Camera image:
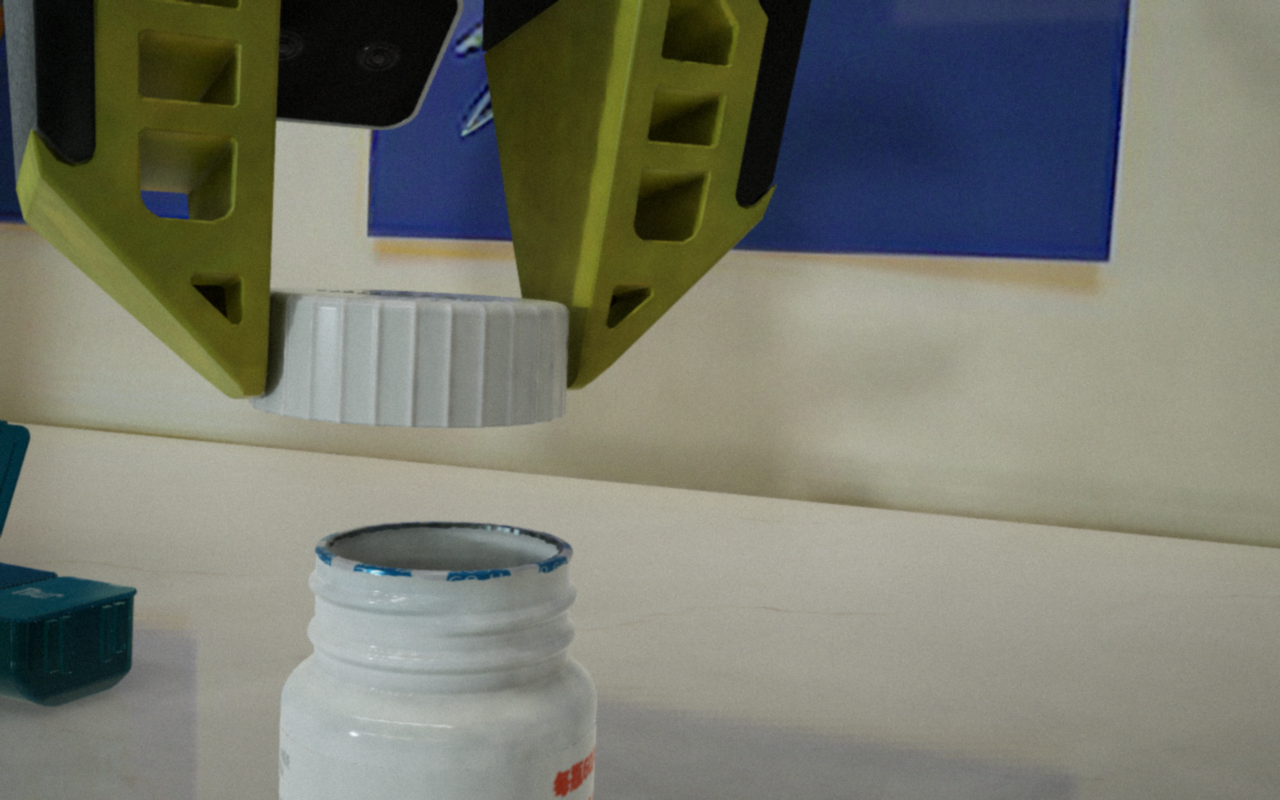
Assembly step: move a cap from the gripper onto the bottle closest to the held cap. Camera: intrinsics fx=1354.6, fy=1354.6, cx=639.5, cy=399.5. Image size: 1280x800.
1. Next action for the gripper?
Move the cap 5.3 mm right and 2.1 mm away from the camera. Then slide it straight on.
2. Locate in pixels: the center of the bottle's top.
(446, 544)
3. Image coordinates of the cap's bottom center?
(410, 408)
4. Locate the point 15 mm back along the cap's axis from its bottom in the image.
(414, 297)
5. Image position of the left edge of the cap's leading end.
(249, 402)
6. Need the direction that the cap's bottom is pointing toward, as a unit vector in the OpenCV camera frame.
[-0.05, 0.99, 0.10]
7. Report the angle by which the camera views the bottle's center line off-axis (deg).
78°
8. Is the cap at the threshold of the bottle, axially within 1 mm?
no
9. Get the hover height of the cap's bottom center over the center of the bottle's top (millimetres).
19.1 mm
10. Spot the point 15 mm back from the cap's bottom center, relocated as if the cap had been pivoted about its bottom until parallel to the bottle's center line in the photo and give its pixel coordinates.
(412, 297)
